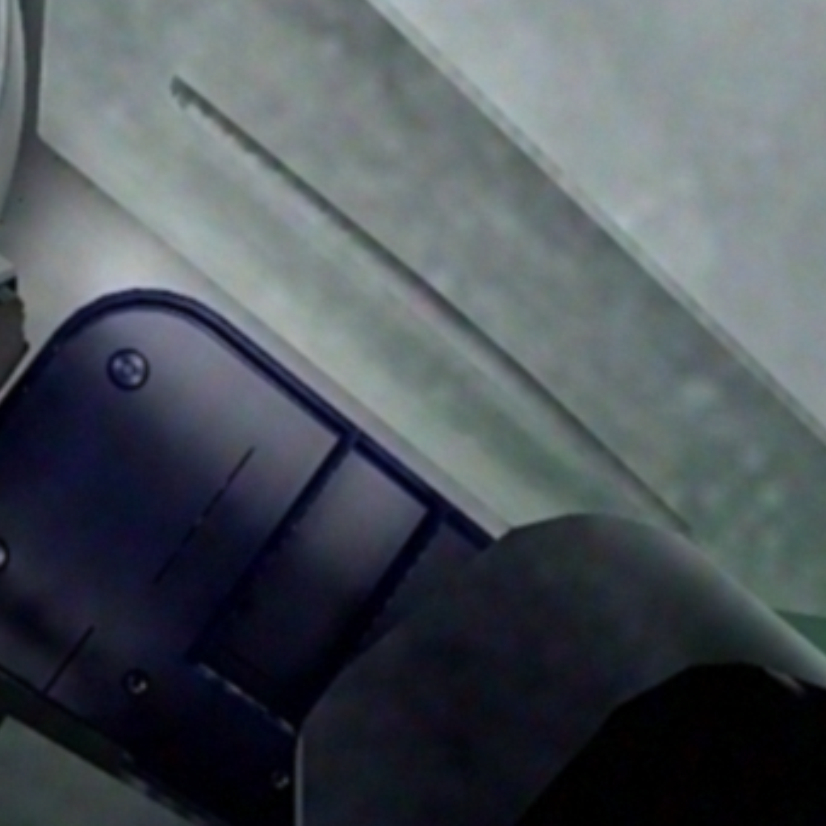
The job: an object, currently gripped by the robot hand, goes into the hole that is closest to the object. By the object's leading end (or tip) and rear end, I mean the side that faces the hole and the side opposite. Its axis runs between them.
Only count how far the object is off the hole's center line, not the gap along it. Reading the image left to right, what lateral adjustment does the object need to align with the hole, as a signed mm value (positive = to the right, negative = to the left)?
-2 mm

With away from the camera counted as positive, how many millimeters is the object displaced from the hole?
7 mm
